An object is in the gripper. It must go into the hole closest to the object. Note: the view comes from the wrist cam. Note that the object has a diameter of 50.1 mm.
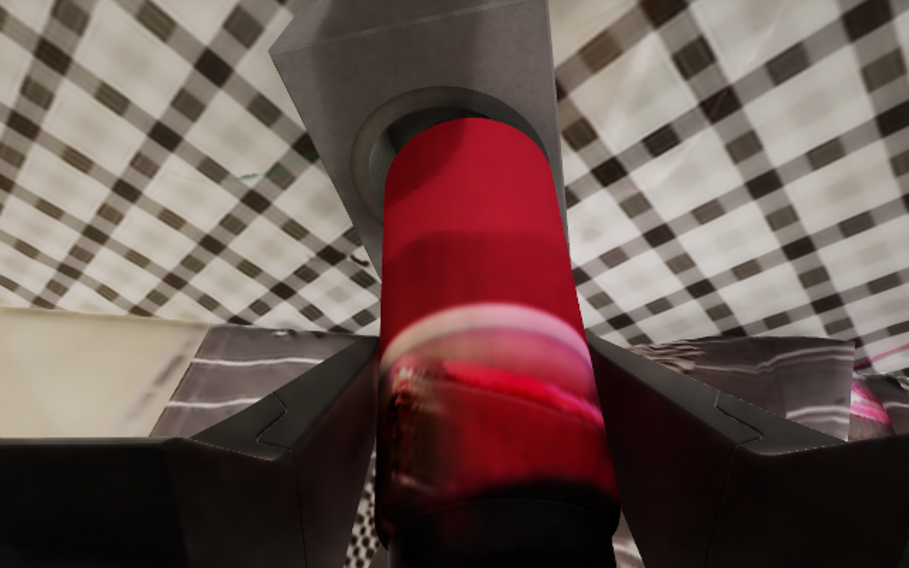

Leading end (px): (467, 183)
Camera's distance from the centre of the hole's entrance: 16.5 cm
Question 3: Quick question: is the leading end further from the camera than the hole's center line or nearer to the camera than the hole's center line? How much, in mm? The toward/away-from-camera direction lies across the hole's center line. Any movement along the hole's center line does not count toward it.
3 mm nearer
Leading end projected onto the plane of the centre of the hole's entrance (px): (468, 175)
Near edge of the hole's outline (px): (458, 107)
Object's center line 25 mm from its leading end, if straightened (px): (460, 238)
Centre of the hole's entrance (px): (448, 181)
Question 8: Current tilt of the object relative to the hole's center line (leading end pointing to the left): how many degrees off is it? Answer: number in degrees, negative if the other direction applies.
6
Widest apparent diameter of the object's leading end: 145 px
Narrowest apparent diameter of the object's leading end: 125 px
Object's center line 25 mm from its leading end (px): (471, 232)
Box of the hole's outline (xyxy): [368, 106, 530, 241]
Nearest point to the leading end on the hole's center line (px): (447, 189)
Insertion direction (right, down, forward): [0.09, -0.74, 0.66]
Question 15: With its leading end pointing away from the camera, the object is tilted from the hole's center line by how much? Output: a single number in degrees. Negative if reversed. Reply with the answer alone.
5
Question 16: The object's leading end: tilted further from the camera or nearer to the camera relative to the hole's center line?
Further
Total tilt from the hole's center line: 8°
